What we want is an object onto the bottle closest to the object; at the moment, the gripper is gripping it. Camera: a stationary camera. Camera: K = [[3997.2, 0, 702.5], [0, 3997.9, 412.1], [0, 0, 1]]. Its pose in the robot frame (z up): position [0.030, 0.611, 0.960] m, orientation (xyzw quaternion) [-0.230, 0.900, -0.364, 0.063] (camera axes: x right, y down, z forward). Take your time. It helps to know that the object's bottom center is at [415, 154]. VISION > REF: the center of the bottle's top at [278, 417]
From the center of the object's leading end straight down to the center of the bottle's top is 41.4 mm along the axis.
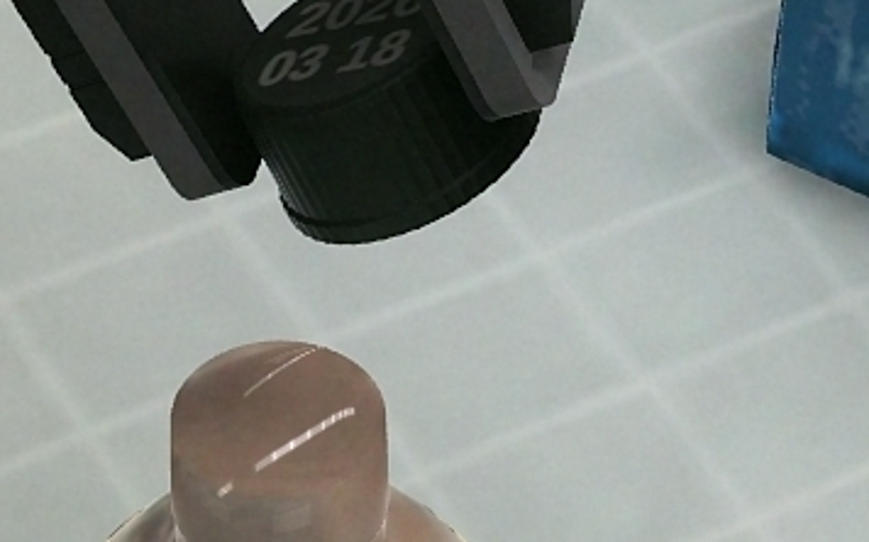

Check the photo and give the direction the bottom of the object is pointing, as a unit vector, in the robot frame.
[-0.46, -0.07, -0.89]
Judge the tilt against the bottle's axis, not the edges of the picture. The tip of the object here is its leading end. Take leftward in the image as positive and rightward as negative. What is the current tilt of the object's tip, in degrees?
-25.1°
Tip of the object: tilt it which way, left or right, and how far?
25.1° to the left
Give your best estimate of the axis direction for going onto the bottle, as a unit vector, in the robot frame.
[0.00, 0.00, -1.00]
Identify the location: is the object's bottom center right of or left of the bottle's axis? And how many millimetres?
Right, 16 mm
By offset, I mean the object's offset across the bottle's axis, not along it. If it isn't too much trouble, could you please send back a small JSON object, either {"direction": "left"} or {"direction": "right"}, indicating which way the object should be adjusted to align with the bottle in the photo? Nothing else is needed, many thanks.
{"direction": "left"}
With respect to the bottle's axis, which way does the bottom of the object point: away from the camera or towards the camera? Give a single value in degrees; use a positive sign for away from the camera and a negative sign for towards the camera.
-11.4
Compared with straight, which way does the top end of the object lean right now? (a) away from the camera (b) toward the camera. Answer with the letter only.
a
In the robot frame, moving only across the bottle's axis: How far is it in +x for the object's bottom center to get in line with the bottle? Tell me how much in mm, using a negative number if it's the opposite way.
13
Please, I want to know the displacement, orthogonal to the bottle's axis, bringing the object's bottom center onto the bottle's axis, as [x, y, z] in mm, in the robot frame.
[13.4, 8.1, 0.0]
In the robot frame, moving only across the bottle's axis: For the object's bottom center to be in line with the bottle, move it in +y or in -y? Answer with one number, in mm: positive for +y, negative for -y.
8
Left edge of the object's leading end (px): [288, 206]
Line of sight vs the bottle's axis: 43.2 degrees
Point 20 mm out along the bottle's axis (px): [274, 295]
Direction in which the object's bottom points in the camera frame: [0.39, 0.73, 0.56]
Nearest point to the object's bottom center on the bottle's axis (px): [270, 155]
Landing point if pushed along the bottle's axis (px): [414, 416]
